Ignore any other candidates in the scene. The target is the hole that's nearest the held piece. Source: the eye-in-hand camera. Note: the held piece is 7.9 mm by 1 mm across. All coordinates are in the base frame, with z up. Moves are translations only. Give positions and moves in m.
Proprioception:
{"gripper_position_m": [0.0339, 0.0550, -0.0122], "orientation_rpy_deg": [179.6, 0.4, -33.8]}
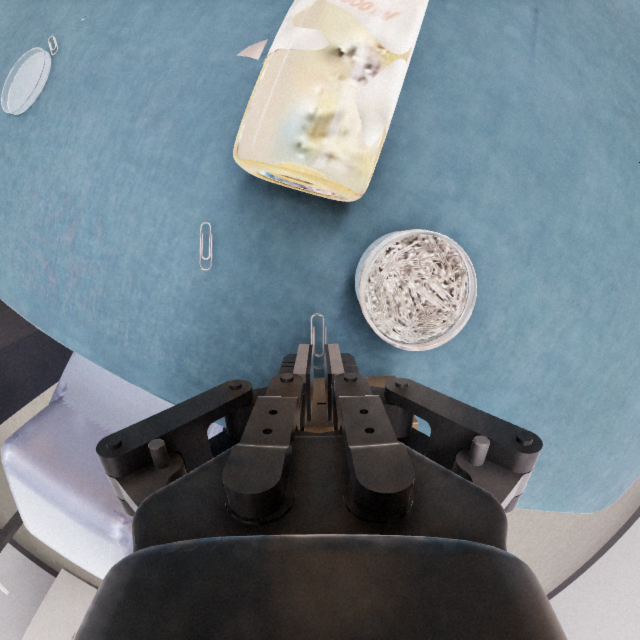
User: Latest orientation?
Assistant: [179.6, 0.4, -33.8]
